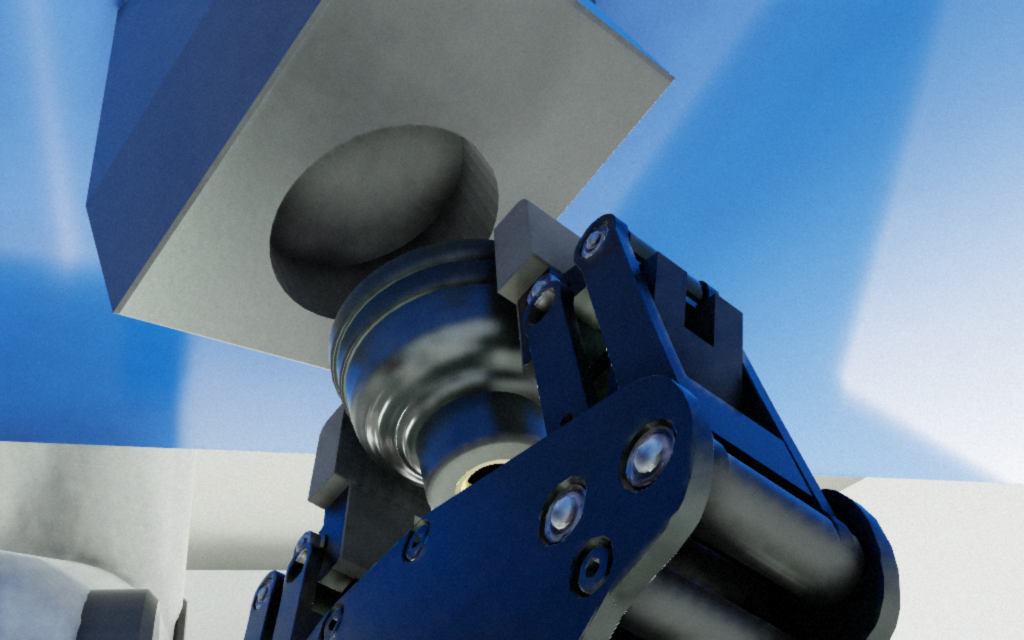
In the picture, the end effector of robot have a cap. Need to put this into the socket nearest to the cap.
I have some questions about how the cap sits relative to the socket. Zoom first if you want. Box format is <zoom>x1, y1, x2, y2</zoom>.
<zoom>80, 0, 580, 500</zoom>
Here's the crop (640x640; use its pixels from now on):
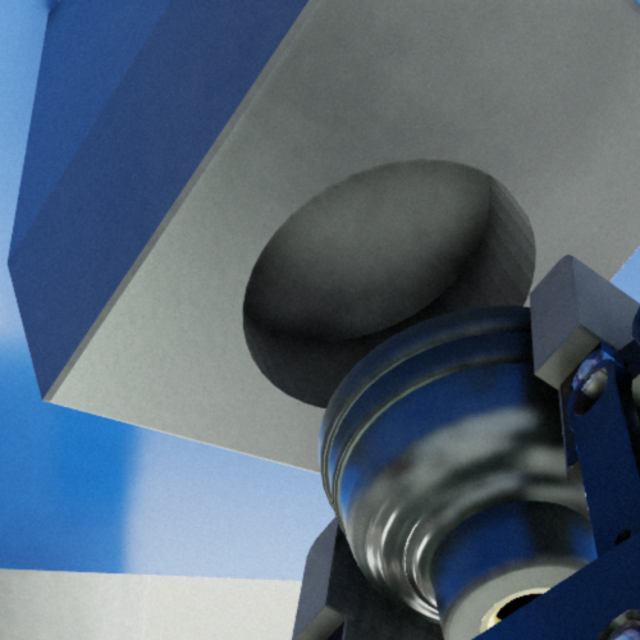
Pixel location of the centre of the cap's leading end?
(481, 433)
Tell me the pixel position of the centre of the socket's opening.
(396, 294)
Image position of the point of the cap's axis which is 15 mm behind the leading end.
(503, 517)
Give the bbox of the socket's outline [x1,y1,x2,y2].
[243, 159, 535, 410]
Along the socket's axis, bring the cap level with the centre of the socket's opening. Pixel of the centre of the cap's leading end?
(397, 290)
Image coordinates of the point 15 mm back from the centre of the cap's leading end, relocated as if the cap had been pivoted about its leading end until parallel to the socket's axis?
(530, 516)
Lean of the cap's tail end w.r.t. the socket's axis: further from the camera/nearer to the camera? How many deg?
8° nearer
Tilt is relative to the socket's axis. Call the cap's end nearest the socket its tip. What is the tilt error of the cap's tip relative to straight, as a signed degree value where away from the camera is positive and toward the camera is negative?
+8°
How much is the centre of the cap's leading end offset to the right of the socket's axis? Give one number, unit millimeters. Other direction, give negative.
+0.5
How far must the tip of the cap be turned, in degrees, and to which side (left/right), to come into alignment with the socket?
11 degrees, left
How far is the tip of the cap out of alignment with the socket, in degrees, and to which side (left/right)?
11 degrees, right
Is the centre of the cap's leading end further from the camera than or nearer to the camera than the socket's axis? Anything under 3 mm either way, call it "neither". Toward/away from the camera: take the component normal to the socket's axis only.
neither
